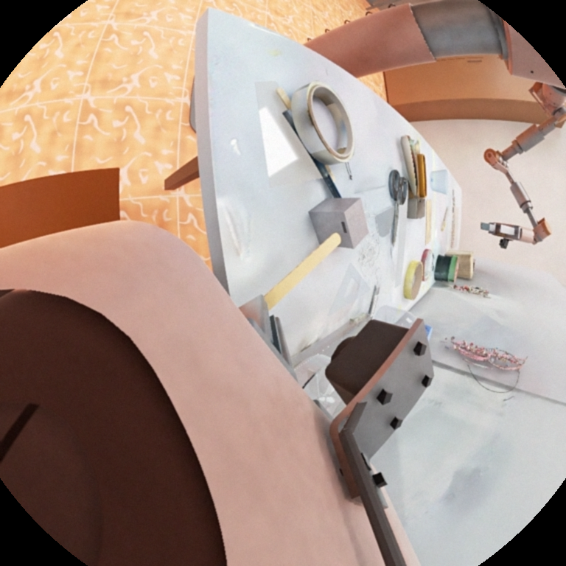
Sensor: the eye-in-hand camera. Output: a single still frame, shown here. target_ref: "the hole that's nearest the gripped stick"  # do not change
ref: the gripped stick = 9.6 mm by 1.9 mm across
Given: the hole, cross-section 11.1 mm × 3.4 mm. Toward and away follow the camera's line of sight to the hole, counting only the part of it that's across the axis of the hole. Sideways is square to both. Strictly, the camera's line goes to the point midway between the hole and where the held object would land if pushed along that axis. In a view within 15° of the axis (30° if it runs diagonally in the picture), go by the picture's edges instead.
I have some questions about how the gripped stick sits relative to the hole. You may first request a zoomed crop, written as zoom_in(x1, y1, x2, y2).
zoom_in(290, 190, 390, 290)
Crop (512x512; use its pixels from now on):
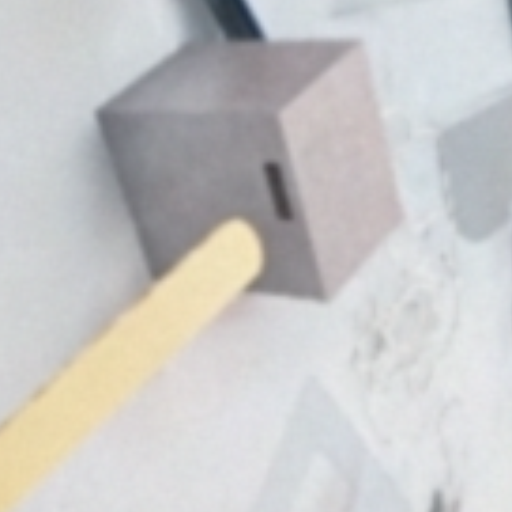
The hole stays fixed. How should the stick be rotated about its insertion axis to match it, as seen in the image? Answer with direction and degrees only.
clockwise 14 degrees
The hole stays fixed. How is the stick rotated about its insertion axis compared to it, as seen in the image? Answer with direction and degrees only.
counterclockwise 14 degrees
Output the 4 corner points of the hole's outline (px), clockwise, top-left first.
(262, 162), (278, 162), (294, 220), (277, 219)
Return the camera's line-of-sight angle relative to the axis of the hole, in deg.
44°
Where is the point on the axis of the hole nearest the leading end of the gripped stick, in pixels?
(234, 234)
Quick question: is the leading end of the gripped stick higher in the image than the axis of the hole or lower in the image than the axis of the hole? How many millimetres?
lower, 2 mm
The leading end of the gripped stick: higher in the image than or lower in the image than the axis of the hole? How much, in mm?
lower, 2 mm
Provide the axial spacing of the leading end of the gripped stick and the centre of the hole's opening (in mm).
14 mm
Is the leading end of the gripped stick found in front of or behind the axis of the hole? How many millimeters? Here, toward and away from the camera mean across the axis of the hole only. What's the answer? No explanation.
in front, 2 mm
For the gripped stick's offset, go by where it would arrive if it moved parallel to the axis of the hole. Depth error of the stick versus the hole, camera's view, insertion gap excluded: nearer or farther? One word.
nearer
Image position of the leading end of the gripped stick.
(251, 238)
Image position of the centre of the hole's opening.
(278, 191)
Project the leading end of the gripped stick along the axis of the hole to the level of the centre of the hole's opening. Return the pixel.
(295, 194)
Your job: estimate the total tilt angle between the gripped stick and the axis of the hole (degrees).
1°
